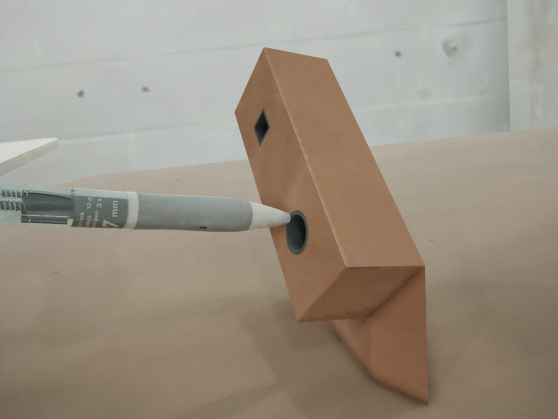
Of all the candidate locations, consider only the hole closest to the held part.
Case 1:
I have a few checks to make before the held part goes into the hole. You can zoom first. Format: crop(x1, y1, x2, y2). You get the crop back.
crop(180, 130, 350, 300)
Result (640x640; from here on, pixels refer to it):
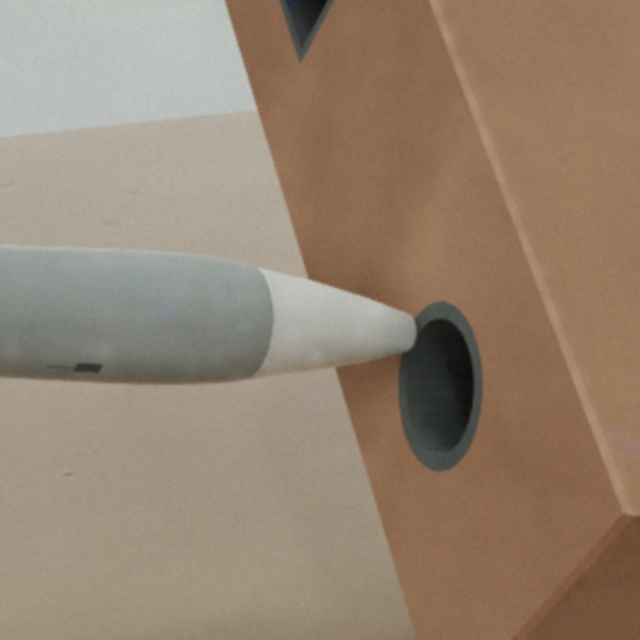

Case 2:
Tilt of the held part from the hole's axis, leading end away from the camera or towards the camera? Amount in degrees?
1° away

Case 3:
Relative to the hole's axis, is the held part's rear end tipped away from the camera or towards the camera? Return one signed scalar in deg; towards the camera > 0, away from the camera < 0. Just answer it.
1

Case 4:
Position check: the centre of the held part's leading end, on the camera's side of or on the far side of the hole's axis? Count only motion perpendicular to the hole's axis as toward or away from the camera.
Far side

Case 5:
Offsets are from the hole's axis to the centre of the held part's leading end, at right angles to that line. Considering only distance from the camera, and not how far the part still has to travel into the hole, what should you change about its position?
Move it closer to the camera

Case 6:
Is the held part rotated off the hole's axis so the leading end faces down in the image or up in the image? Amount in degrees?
1° down

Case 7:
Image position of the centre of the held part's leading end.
(408, 332)

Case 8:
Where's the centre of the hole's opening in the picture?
(438, 386)

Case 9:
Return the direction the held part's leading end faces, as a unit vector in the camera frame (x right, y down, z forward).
[0.87, 0.05, 0.48]

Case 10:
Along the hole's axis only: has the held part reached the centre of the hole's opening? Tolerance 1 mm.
Yes

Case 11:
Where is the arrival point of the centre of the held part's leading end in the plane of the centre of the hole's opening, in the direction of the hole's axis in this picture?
(410, 332)

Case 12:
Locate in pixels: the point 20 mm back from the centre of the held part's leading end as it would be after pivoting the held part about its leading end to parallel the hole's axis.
(197, 325)

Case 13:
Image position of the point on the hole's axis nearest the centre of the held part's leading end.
(436, 386)

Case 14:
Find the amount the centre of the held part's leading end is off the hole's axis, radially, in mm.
7.0
